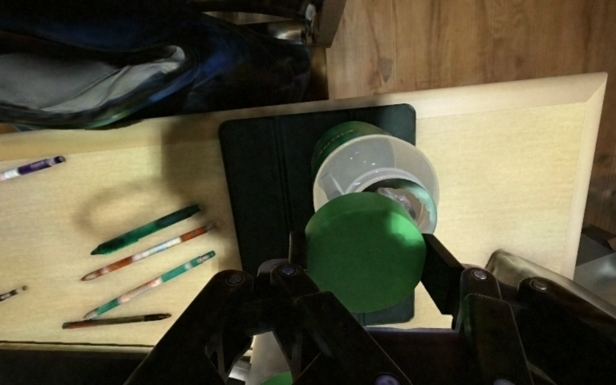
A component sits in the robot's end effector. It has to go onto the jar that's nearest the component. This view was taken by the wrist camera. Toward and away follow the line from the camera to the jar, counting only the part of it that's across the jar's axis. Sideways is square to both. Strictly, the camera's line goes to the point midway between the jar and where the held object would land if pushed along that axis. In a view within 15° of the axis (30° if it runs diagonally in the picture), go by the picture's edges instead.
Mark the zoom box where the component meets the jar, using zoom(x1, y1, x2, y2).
zoom(250, 90, 490, 330)
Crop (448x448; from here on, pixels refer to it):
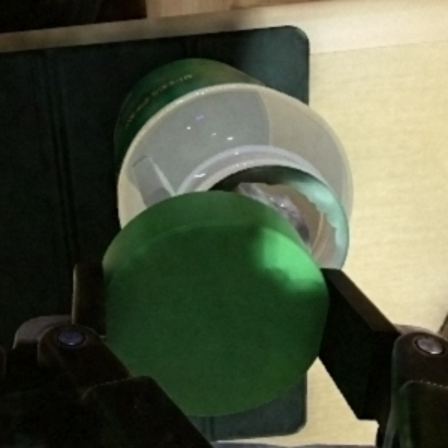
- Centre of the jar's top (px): [265, 247]
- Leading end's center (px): [203, 288]
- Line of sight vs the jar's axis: 27 degrees
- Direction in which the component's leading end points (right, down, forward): [-0.01, -0.38, 0.93]
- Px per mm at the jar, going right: 3.6
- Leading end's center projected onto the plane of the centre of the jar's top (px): [201, 281]
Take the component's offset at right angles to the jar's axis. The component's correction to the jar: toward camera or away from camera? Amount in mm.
Toward camera, 0.9 mm.
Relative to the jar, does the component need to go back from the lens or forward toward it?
Forward toward the lens, 0.9 mm.
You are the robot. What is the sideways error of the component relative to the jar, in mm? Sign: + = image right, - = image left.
-20.7 mm
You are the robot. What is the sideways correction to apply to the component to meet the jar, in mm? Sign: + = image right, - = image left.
+20.7 mm
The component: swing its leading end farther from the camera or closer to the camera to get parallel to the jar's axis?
Farther
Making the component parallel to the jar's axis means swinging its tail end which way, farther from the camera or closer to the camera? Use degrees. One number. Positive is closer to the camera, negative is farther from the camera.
4
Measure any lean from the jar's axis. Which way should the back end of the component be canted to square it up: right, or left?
It should be canted right.
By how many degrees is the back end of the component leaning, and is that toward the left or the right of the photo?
2°, toward the left.
